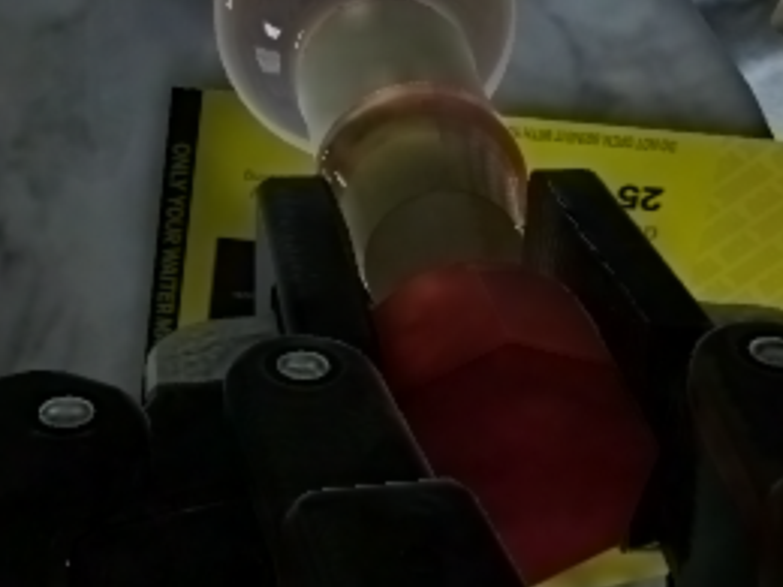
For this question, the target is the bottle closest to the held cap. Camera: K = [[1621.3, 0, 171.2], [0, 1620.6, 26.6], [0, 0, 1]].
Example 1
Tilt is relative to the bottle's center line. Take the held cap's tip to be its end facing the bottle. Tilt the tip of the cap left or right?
Right
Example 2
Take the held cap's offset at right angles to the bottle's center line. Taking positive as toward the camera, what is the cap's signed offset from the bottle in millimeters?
+6.8 mm
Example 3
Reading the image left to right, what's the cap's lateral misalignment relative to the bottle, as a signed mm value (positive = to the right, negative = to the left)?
-0.6 mm
